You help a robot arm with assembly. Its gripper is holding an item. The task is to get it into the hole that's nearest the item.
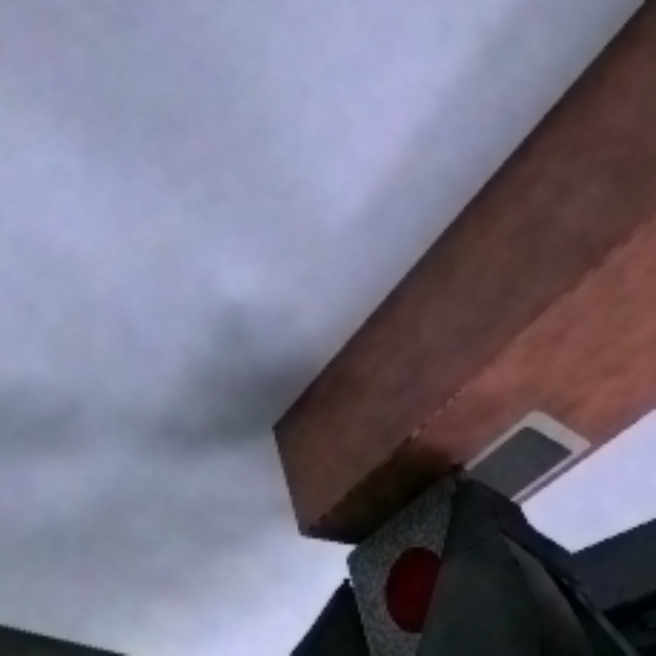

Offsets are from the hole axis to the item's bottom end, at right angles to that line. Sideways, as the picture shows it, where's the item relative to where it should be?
Too far left

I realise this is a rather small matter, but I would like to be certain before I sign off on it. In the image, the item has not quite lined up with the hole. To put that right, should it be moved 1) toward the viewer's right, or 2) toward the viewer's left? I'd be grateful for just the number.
1
